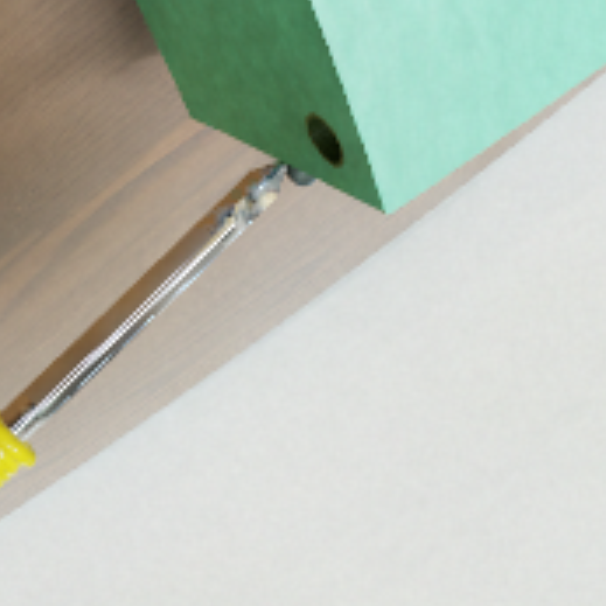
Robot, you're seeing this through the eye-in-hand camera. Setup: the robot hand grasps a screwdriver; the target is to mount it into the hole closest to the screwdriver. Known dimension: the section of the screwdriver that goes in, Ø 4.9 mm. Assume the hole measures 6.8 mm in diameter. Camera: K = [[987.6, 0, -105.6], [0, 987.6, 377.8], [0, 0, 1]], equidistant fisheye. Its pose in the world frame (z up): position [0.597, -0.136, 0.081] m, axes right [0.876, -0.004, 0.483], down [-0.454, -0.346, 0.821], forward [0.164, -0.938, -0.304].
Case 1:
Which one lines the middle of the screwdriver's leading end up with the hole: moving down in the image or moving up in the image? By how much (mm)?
0 mm

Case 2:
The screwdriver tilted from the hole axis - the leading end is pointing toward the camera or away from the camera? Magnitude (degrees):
5 degrees toward

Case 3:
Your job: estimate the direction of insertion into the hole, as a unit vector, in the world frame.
[0.97, 0.26, 0.00]

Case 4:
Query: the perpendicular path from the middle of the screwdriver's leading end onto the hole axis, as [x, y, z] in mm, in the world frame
[0.0, -0.1, 0.3]

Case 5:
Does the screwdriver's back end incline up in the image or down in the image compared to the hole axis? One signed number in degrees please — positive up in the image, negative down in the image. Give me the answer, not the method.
-12

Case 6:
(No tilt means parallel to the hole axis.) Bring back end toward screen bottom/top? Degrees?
Toward screen top, 12°

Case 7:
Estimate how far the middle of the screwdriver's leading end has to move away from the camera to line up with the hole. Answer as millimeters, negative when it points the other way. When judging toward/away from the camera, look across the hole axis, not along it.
0

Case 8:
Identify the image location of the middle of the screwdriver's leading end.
[282, 164]

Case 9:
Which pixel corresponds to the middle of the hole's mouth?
[324, 140]

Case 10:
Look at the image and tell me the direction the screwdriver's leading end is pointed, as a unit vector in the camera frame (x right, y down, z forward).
[0.71, -0.69, -0.16]

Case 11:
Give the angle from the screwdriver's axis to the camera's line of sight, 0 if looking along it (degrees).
75

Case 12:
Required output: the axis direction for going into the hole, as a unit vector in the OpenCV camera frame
[0.84, -0.53, -0.09]

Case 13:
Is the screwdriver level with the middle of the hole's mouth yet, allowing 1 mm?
No

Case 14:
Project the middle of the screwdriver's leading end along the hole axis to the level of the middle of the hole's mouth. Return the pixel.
[323, 138]

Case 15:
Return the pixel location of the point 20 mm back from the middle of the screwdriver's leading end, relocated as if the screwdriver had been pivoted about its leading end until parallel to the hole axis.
[152, 246]
